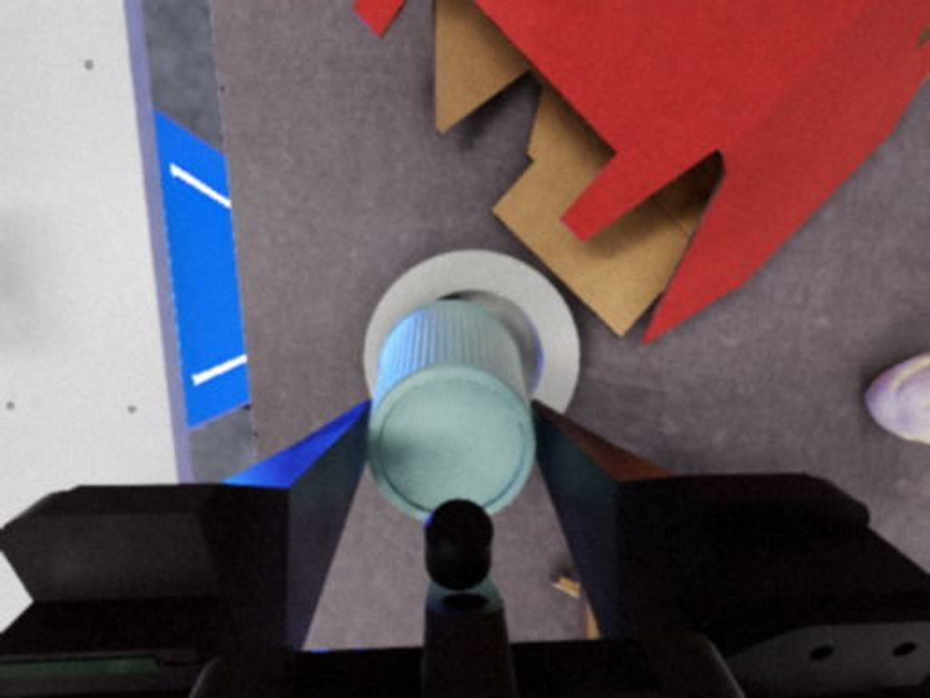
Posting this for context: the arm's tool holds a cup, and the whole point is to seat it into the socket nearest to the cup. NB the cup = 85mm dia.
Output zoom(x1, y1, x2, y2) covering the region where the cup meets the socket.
zoom(320, 180, 610, 470)
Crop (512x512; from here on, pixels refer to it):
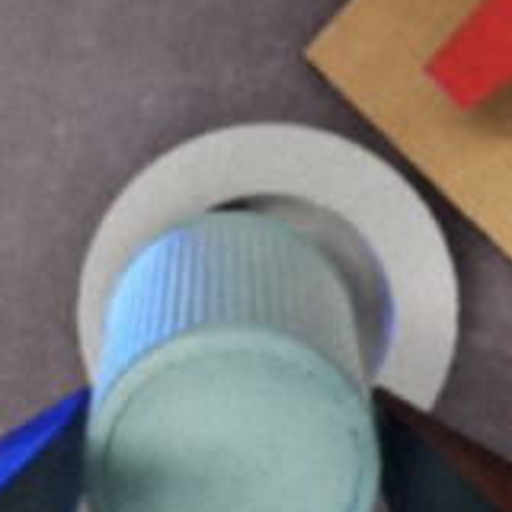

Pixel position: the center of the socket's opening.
(270, 318)

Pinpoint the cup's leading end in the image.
(230, 336)

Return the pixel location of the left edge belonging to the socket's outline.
(145, 318)

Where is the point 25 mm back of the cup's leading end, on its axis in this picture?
(231, 355)

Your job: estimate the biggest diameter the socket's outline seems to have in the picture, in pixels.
249

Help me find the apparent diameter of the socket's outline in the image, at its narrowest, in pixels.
244

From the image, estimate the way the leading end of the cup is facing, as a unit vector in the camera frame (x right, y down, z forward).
[-0.04, -0.18, 0.98]

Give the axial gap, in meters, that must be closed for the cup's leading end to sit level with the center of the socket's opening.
Can't tell exactly from nearly end-on: probably 0.000 to 0.011 m. A side view would help.

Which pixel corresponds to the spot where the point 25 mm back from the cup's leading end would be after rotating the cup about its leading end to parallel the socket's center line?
(230, 350)

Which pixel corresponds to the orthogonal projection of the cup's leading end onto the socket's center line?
(271, 320)

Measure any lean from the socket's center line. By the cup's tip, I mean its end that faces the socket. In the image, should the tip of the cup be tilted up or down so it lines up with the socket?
down

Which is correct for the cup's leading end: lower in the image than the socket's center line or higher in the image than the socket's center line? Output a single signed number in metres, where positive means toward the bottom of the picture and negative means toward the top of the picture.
0.005

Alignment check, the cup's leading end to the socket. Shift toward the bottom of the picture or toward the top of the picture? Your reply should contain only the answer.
Up

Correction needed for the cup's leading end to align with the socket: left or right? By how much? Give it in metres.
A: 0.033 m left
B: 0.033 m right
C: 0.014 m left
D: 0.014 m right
D

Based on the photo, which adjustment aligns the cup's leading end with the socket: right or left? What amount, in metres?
0.014 m right

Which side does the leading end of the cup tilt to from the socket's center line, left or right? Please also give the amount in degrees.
0 degrees
